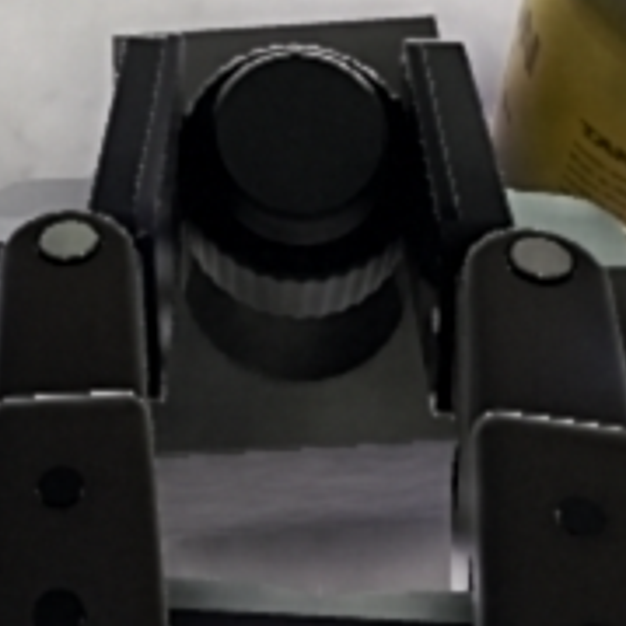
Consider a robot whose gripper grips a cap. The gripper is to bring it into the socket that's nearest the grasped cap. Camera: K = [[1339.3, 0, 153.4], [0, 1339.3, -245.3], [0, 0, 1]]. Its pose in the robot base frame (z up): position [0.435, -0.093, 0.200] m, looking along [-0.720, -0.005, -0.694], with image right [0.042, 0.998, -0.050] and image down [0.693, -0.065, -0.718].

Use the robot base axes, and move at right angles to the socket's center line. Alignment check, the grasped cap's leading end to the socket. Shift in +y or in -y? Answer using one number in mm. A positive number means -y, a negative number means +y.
-0.6
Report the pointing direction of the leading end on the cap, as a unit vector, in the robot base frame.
[-0.14, 0.02, -0.99]
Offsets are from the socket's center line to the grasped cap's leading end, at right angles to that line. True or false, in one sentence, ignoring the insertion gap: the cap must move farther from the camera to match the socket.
True, it must move farther from the camera.
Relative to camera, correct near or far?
Far
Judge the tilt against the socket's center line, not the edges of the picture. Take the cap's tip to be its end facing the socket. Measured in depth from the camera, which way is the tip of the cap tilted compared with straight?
Away from the camera
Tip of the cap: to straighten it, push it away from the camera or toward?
Toward
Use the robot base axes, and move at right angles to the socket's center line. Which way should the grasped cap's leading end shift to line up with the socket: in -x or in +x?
-x
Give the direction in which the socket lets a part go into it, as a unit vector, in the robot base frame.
[0.00, 0.00, -1.00]
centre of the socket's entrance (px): [294, 264]
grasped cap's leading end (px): [295, 198]
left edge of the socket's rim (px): [180, 253]
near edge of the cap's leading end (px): [289, 319]
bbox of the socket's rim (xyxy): [181, 161, 410, 381]
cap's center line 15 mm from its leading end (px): [297, 150]
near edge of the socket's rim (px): [288, 381]
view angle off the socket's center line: 25 degrees
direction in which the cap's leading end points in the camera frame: [0.07, 0.61, 0.79]
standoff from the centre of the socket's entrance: 21.5 mm
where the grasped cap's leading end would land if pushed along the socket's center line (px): [291, 279]
